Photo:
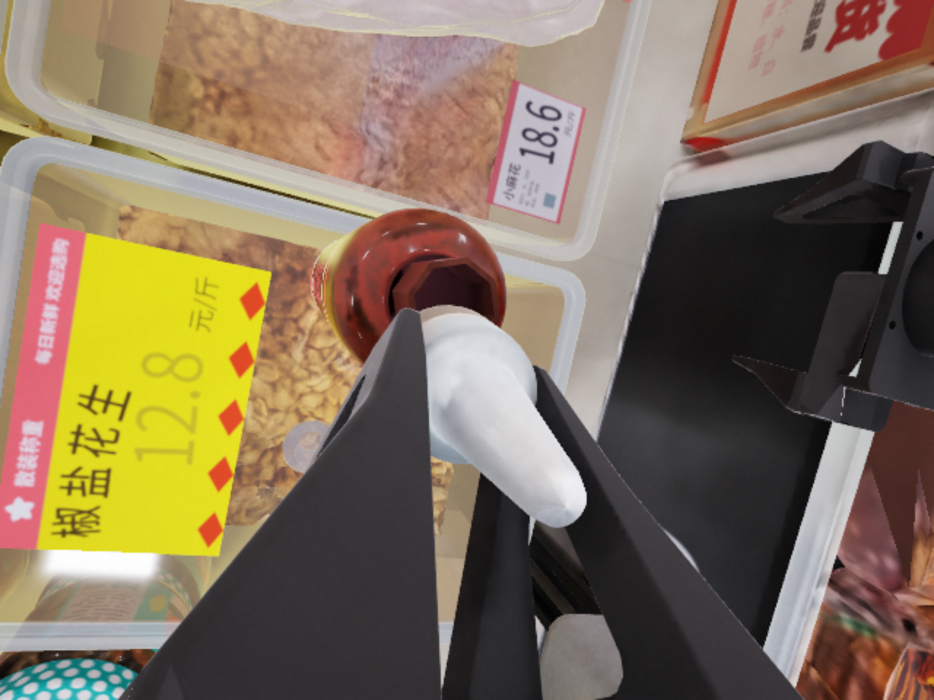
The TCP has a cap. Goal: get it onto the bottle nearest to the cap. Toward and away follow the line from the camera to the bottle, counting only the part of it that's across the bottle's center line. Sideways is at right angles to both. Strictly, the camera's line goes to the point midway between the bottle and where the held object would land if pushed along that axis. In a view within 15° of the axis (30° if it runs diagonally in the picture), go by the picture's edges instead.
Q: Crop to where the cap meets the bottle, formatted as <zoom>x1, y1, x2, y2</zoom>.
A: <zoom>310, 220, 690, 600</zoom>
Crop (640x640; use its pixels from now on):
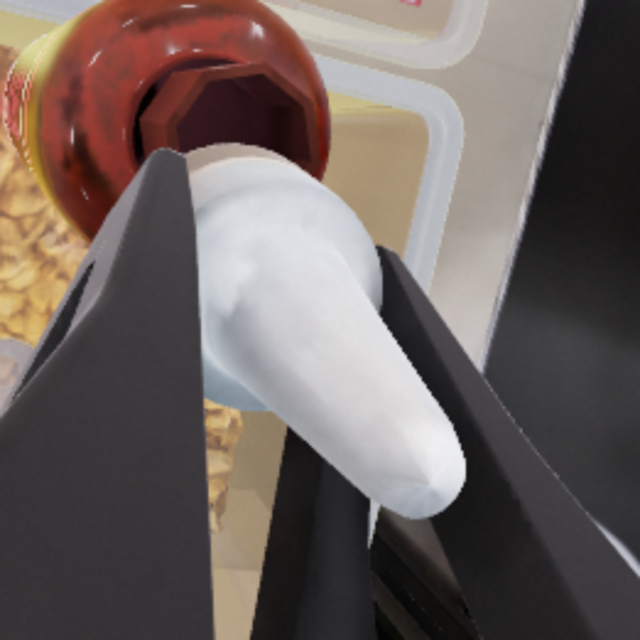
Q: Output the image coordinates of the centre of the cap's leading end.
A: (226,248)
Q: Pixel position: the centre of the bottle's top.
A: (245,145)
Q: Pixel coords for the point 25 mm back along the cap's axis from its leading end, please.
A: (284,315)
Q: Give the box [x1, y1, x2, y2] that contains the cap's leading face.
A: [119, 142, 326, 347]
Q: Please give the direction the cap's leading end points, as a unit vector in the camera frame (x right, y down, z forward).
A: [-0.28, -0.25, 0.93]
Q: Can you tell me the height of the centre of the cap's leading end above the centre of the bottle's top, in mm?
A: 4.9
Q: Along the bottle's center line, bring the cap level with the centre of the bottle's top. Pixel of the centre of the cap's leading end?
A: (216,241)
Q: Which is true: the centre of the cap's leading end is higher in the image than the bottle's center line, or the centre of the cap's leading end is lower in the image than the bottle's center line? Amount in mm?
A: 13.5 mm lower
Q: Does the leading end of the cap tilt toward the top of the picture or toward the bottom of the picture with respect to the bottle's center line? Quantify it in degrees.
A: 6° up
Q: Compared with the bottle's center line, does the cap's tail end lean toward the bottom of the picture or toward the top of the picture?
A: down
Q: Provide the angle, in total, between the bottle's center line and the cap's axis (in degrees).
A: 7
